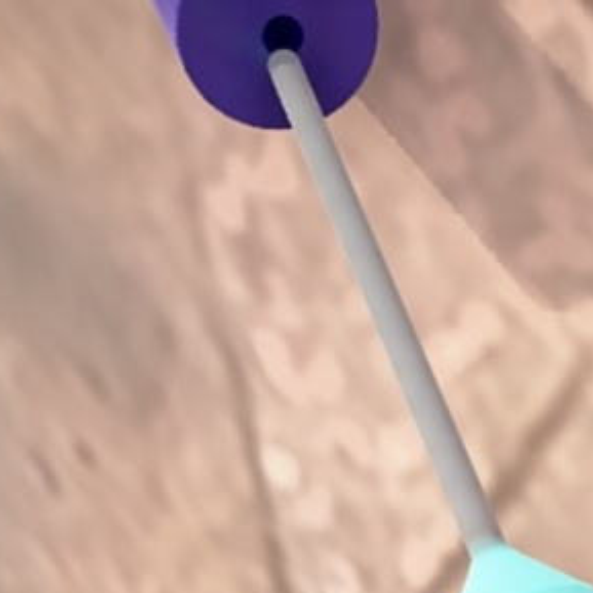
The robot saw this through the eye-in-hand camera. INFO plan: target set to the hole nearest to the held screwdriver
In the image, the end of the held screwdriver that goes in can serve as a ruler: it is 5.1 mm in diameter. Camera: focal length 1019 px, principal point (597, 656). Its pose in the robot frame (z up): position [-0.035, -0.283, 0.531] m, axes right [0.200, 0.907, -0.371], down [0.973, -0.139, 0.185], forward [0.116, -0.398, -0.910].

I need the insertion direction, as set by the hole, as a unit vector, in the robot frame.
[-0.84, -0.43, -0.32]
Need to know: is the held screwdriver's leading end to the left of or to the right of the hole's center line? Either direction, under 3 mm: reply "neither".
neither
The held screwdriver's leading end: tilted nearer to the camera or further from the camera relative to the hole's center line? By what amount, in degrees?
Nearer, 4°
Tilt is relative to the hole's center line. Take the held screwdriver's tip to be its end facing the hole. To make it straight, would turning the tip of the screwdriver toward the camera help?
No
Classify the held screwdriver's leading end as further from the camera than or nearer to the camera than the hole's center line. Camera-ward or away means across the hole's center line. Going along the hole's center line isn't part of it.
Further
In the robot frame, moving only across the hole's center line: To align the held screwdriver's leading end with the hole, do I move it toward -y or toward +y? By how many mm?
+y, 2.2 mm
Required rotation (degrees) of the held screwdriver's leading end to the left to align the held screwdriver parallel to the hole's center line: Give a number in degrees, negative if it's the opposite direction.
5
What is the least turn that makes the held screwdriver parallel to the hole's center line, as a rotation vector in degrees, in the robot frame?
[-1, -2, 5]
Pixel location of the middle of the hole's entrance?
(283, 36)
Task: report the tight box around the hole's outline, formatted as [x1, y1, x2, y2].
[261, 14, 304, 57]
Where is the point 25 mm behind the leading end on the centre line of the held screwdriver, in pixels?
(330, 175)
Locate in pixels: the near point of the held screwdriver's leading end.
(276, 51)
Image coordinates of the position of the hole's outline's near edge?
(272, 17)
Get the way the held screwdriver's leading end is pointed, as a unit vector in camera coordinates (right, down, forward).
[-0.39, -0.87, 0.30]
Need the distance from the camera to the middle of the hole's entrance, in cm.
20.1 cm
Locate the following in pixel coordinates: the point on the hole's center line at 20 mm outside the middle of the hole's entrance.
(325, 113)
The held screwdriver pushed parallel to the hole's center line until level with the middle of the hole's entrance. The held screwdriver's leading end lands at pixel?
(277, 52)
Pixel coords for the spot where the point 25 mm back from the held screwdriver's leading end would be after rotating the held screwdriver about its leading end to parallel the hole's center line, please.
(337, 162)
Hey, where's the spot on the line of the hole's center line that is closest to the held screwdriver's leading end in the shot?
(289, 48)
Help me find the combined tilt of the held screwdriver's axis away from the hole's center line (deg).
6°
